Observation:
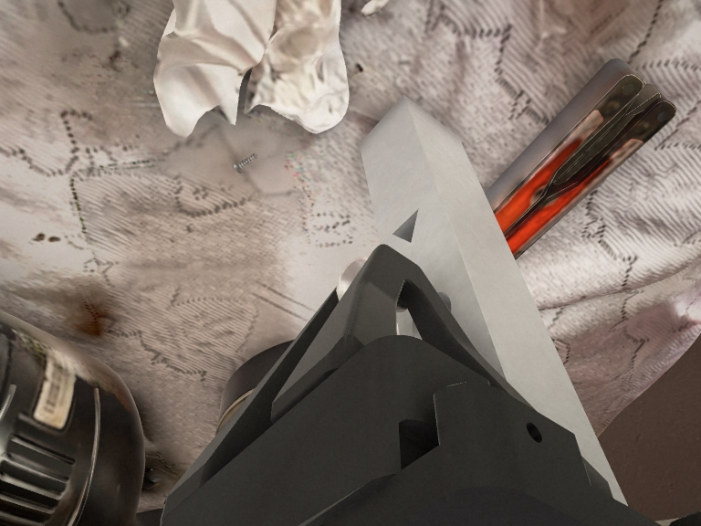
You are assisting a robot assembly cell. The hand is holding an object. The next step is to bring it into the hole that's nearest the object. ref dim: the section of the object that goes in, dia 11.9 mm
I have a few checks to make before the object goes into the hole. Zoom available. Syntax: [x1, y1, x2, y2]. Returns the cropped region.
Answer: [390, 260, 510, 380]
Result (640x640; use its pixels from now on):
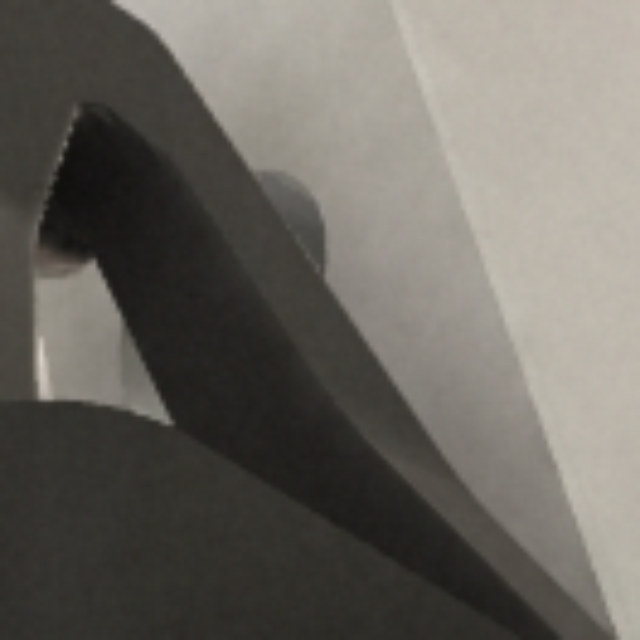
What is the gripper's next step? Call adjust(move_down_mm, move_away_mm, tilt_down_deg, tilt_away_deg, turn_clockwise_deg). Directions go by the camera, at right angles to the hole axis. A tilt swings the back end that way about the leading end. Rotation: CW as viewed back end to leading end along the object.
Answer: adjust(-0.3, 1.5, -6, 9, 0)
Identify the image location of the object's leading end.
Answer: (73, 227)
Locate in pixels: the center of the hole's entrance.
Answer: (219, 302)
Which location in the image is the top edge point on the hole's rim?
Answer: (289, 174)
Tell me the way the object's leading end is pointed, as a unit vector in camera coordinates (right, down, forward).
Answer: [0.73, 0.30, 0.61]
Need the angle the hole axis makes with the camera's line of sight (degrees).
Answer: 53
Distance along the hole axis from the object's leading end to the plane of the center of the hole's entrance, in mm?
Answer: 12 mm
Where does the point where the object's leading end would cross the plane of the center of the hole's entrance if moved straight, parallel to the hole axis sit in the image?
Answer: (231, 315)
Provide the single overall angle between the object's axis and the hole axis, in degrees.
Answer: 11
